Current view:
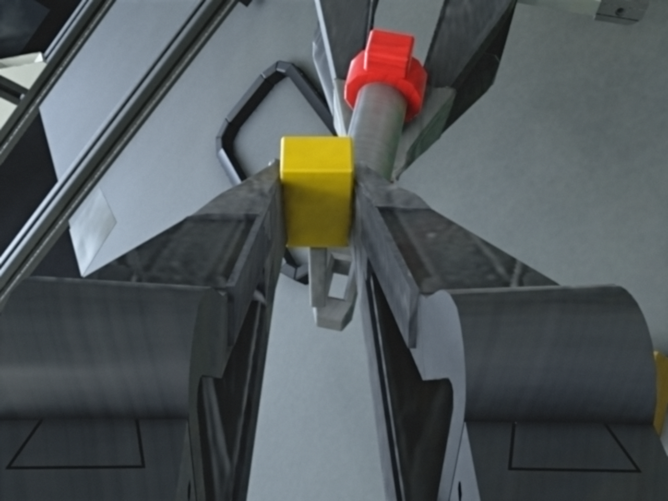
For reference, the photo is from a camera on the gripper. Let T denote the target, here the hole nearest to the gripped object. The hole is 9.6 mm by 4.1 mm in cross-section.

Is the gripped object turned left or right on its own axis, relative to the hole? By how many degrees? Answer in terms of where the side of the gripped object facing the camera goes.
13 degrees right
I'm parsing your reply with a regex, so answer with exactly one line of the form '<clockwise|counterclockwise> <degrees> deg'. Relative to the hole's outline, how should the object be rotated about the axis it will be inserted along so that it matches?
clockwise 13 deg
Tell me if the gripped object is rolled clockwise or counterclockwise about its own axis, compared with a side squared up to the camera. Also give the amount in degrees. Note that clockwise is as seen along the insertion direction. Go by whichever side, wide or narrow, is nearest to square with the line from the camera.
1 degree clockwise
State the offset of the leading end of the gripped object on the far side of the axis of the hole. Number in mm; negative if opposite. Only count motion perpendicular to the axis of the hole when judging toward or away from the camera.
-6.8
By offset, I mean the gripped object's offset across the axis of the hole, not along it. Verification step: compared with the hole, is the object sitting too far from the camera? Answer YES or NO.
NO
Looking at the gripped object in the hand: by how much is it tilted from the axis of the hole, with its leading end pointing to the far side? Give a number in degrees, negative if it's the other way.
-5
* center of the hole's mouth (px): (338, 276)
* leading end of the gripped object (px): (318, 300)
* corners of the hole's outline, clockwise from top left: (333, 255), (353, 259), (344, 298), (323, 294)
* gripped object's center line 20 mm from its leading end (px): (318, 247)
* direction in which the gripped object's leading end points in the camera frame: [-0.01, 0.56, 0.83]
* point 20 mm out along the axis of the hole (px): (341, 230)
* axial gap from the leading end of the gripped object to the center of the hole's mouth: 1.6 mm
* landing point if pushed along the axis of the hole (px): (318, 303)
